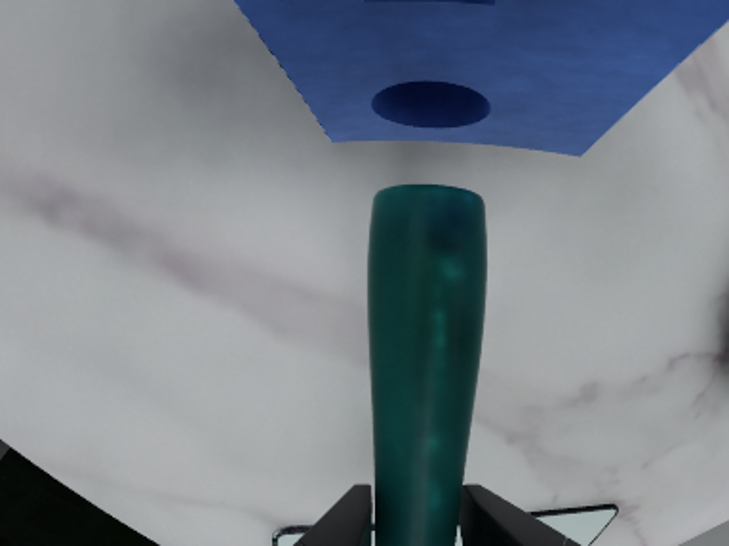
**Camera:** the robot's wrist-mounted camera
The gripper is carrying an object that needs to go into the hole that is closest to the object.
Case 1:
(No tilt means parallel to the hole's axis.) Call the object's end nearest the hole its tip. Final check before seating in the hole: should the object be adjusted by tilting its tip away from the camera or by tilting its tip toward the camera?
It should be adjusted by tilting its tip 4° away from the camera.

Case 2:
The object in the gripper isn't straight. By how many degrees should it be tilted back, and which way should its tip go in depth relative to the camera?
4°, tip away from the camera

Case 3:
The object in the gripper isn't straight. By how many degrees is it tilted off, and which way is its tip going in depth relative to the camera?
4°, tip toward the camera

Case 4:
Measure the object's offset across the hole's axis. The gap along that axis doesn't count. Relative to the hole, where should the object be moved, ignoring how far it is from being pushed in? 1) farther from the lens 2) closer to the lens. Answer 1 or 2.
1

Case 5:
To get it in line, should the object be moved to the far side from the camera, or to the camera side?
To the far side from the camera, 12.2 mm.

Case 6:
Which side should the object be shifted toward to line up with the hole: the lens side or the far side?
the far side
